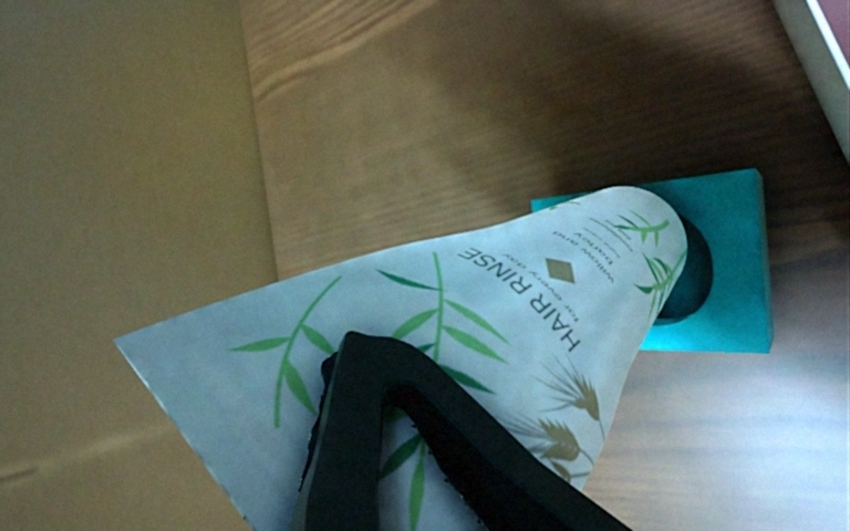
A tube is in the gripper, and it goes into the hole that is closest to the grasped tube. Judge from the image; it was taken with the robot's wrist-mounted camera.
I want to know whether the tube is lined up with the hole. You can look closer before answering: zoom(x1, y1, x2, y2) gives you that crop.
zoom(400, 60, 830, 490)
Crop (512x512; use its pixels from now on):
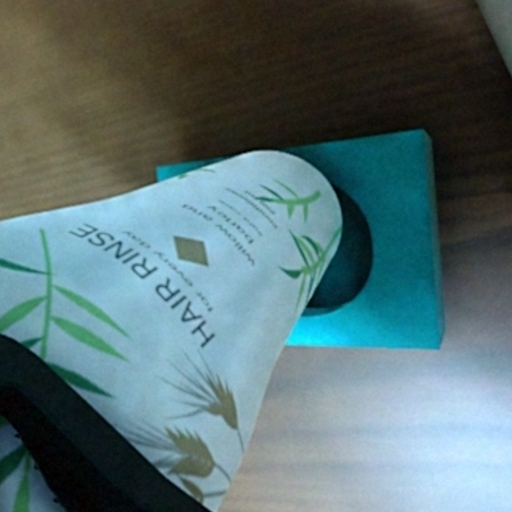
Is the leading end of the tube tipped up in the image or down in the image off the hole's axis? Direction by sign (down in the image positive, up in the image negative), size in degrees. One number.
-11
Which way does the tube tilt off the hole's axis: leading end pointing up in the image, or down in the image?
Up
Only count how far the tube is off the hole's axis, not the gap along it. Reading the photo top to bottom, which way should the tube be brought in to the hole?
Toward the bottom
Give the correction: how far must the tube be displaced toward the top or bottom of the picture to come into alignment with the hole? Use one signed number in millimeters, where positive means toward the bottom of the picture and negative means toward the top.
+9.3 mm
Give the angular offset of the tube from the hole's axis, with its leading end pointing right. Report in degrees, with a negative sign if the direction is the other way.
1
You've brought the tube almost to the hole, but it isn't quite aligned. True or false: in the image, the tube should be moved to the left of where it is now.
False
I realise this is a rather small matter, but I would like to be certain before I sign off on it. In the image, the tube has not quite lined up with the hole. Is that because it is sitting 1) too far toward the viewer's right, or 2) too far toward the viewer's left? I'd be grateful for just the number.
2
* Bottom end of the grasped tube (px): x=266, y=220
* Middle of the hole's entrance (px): x=292, y=246
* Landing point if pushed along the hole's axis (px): x=272, y=219
